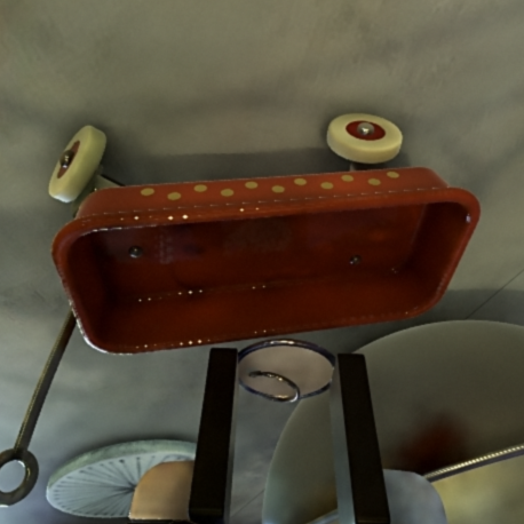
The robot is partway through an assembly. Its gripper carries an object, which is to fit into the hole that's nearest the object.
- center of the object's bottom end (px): (282, 365)
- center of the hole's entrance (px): (280, 281)
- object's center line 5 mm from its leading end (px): (282, 383)
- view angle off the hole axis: 51 degrees
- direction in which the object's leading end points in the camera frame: [0.02, -0.64, 0.76]
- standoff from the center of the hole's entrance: 7.7 mm
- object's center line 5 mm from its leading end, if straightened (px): (285, 382)
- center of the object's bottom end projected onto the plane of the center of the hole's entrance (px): (277, 341)
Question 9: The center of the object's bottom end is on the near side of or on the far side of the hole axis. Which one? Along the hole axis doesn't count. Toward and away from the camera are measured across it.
far side
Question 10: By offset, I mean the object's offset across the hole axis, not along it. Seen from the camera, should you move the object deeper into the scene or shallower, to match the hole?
Shallower
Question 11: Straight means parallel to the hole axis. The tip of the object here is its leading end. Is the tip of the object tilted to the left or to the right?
The tip is tilted to the right.
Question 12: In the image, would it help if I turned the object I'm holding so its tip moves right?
No
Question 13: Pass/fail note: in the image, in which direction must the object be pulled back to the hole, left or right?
Right
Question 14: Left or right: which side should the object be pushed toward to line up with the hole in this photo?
right
